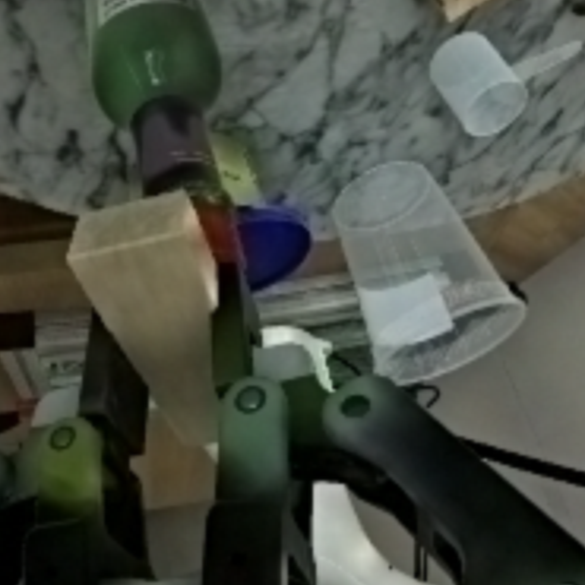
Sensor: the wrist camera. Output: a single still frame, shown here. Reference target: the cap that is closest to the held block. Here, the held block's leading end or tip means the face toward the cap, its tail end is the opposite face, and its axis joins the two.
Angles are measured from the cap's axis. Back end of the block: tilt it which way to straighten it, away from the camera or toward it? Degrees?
Away from the camera, 16.6°
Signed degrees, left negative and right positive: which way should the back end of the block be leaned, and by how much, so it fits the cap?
+9.1°
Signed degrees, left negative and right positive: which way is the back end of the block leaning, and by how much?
-9.1°
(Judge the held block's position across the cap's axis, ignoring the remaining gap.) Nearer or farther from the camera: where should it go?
farther
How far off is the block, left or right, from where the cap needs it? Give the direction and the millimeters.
7.3 mm left
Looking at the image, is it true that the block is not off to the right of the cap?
Yes
